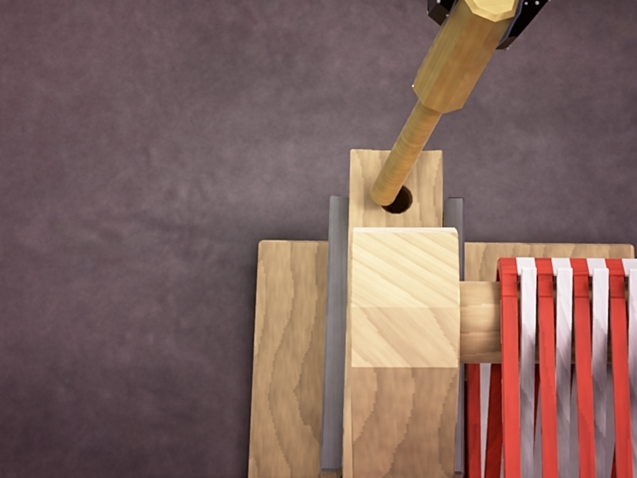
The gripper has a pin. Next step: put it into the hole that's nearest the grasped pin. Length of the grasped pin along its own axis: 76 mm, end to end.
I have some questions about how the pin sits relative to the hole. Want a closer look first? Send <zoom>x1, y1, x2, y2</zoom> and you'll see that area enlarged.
<zoom>300, 130, 420, 250</zoom>
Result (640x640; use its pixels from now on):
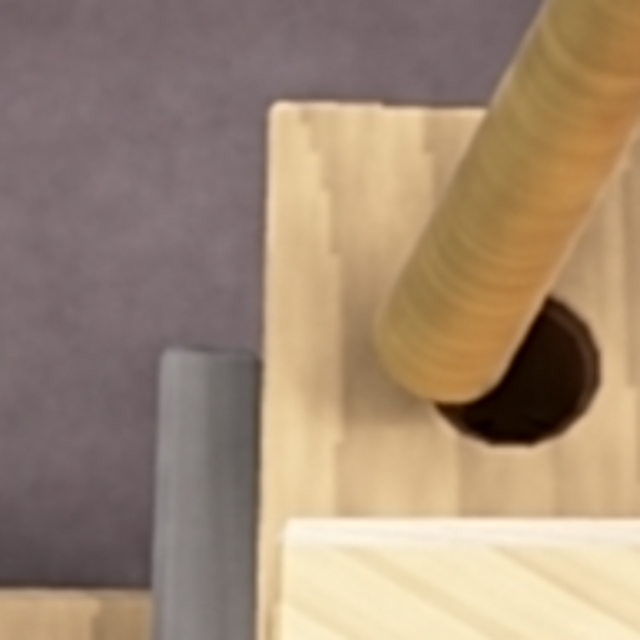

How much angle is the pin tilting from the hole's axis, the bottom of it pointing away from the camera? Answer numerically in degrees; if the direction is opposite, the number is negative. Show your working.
Bottom at (430, 361)
20 mm back along its center line: (570, 104)
If it were straight, that would be at (426, 150)
The difference has a component of 56.9 px farther from the camera
At about 21.24 px/mm, that's 56.9 / 21.24 = 2.7 mm
Its top leans asin(2.7 / 20) = 8° that way, so its bottom points closer to the camera
Answer: -8

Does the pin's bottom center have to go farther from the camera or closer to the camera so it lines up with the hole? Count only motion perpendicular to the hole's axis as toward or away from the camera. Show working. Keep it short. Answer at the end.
Bottom at (430, 361), hole at (512, 366)
Gap along the axis ≈ 4.1 mm
Pushed straight in, it lands at (430, 402)
Its miss has a component of 35.6 px closer to the camera
Scale that way ≈ 20.5 px/mm
Offset = 35.6 / 20.5 = 1.7 mm
Answer: Farther

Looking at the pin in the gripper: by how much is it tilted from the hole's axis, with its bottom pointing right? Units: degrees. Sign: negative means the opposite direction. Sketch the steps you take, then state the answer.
Bottom at (430, 361)
20 mm back along its center line: (570, 104)
If it were straight, that would be at (426, 150)
The difference has a component of 144.4 px right
At about 23.9 px/mm, that's 144.4 / 23.9 = 6.0 mm
Its top leans asin(6.0 / 20) = 17° that way, so its bottom points left
Answer: -17
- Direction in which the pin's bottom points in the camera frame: [-0.27, 0.52, 0.81]
